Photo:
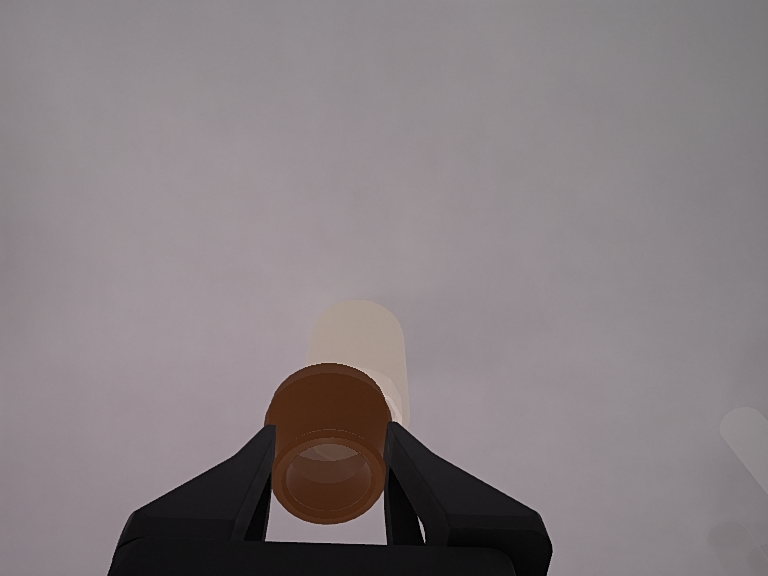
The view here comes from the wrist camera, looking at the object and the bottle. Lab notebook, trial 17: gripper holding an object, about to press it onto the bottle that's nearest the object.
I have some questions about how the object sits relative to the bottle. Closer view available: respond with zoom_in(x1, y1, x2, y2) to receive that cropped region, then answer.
zoom_in(240, 290, 490, 540)
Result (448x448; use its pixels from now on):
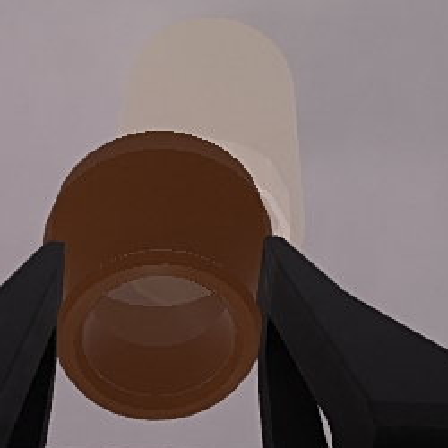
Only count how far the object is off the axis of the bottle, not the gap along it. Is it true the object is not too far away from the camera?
Yes
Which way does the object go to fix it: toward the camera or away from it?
Away from the camera, 11.5 mm.
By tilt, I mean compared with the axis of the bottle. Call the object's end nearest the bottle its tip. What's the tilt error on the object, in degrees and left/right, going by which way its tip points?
4° left
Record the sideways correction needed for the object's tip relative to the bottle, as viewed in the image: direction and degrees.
Right, 4°
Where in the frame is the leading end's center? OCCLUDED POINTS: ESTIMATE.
[158, 221]
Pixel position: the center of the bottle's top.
[202, 243]
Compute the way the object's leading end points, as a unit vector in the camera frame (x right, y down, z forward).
[-0.08, -0.41, 0.91]
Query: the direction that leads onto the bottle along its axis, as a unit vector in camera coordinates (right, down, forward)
[-0.01, -0.40, 0.92]
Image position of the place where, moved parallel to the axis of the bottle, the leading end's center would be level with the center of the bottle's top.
[162, 190]
